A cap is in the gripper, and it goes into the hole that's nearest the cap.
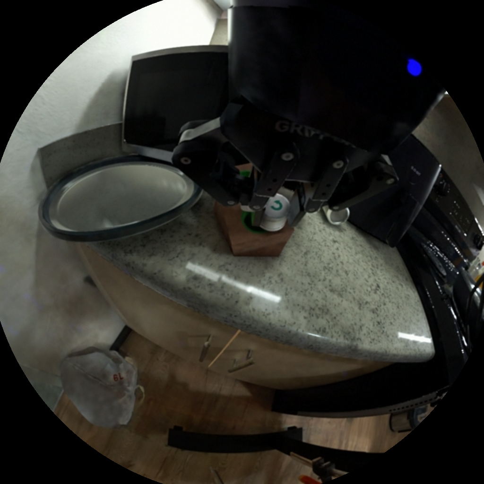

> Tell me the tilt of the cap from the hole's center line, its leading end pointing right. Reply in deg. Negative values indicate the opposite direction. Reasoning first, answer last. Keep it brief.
Leading end at [270, 218]
20 mm back along its center line: [274, 206]
If it were straight, that would be at [273, 208]
The difference has a component of 0.6 px right
At about 1.09 px/mm, that's 0.6 / 1.09 = 0.6 mm
Its tail end leans asin(0.6 / 20) = 2° that way, so its leading end points left
Answer: -2
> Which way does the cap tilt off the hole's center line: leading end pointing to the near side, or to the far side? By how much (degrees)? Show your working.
If it were straight, the cap would be seen about 27° from end-on
It's seen about 34° from end-on
Its tail end leans 34 - 27 = 7° to the far side, so its leading end points to the near side
Answer: 7° to the near side
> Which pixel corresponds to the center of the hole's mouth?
[258, 217]
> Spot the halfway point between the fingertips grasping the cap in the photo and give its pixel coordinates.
[273, 217]
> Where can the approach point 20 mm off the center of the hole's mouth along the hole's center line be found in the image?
[259, 208]
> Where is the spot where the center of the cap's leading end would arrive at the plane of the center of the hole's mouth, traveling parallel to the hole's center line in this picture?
[269, 221]
